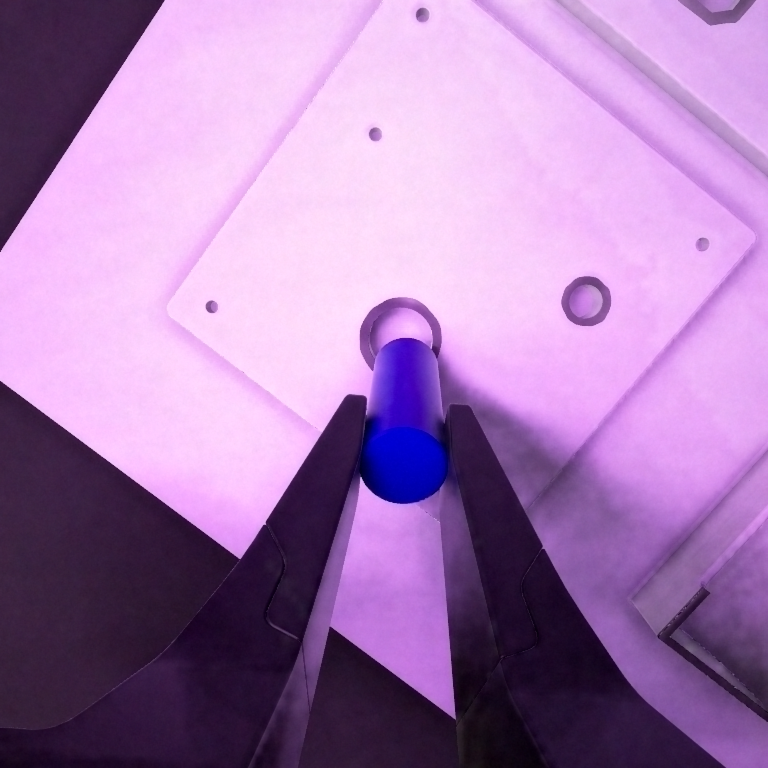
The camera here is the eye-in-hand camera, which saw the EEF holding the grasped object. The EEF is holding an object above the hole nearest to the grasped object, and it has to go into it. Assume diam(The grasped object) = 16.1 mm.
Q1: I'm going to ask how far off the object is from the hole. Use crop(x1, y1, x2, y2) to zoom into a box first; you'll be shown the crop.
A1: crop(240, 240, 510, 510)
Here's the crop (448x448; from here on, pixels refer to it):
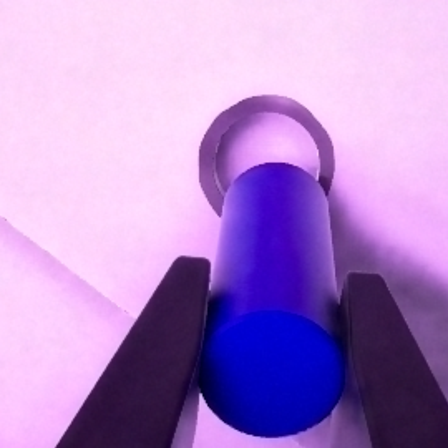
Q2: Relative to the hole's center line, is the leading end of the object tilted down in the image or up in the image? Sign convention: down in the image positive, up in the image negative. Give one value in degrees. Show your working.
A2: Leading end at (275, 210)
30 mm back along its center line: (273, 298)
If it were straight, that would be at (274, 237)
The difference has a component of 61.9 px down in the image
At about 7.92 px/mm, that's 61.9 / 7.92 = 7.8 mm
Its rear end leans asin(7.8 / 30) = 15° that way, so its leading end points up in the image
So: -15
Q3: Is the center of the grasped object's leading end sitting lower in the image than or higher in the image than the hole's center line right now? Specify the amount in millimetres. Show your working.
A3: Leading end at (275, 210), hole at (266, 166)
Gap along the axis ≈ 7.5 mm
Pushed straight in, it lands at (275, 205)
Its miss has a component of 39.2 px down in the image
Scale that way ≈ 6.25 px/mm
Offset = 39.2 / 6.25 = 6.3 mm
So: 6.3 mm lower
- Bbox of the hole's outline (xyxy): [212, 112, 319, 219]
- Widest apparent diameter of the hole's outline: 108 px
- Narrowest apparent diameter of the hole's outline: 105 px
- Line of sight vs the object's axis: 22 degrees
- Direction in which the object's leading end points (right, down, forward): [0.04, -0.39, 0.92]
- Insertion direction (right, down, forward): [0.04, -0.14, 0.99]
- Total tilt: 15 degrees
